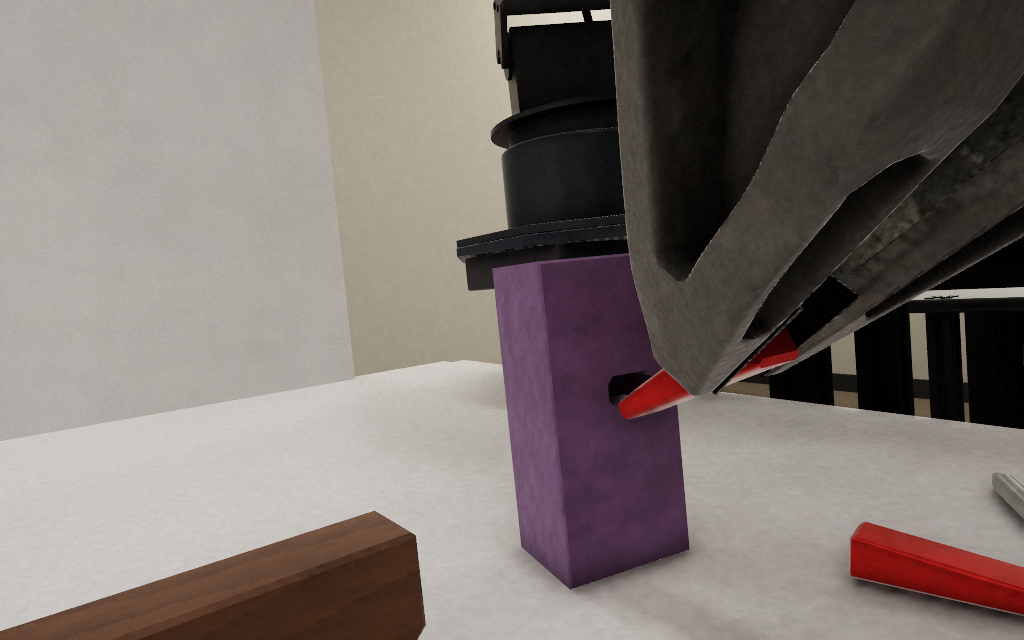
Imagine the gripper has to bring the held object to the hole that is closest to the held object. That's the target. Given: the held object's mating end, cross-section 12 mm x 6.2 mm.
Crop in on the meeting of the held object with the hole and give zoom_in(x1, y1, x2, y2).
zoom_in(520, 320, 690, 490)
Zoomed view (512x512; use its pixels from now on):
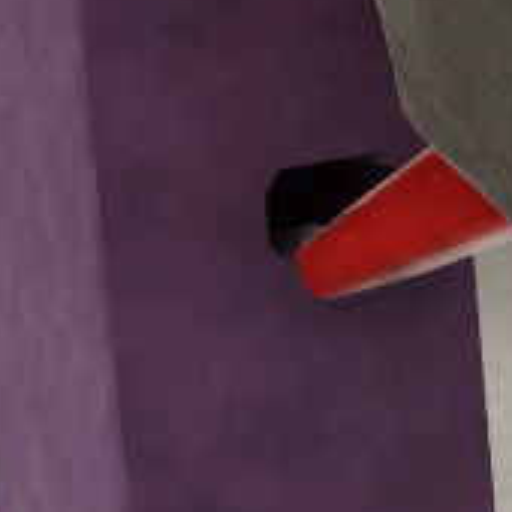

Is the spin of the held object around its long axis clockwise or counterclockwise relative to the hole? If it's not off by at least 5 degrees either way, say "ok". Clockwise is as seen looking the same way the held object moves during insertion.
ok

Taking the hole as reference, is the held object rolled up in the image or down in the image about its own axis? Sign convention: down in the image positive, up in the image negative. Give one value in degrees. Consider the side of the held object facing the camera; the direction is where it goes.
2

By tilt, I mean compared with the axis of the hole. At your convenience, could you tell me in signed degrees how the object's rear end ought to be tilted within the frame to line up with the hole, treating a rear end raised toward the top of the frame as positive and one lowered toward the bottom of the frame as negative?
-26°

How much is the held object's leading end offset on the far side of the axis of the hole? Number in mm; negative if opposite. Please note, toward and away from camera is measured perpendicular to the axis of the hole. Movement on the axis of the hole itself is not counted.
-6

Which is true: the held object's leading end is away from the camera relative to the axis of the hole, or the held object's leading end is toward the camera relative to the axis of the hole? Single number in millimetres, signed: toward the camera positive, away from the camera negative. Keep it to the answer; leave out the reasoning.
6

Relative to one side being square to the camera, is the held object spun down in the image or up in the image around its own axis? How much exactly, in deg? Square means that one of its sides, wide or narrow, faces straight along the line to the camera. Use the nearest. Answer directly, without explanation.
11 degrees up

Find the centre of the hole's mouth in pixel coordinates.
[336, 206]

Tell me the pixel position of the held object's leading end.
[352, 263]

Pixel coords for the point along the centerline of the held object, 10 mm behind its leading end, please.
[429, 221]

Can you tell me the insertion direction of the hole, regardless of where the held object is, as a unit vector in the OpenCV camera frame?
[-0.40, -0.02, 0.92]

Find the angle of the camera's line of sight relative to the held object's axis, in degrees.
39

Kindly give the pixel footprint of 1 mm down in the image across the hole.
11.9

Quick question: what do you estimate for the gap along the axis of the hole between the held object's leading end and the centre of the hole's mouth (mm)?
12

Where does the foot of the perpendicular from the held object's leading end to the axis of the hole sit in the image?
[426, 225]

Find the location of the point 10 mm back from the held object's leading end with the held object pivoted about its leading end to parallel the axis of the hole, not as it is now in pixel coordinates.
[433, 284]

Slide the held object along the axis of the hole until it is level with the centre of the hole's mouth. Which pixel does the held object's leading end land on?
[266, 241]
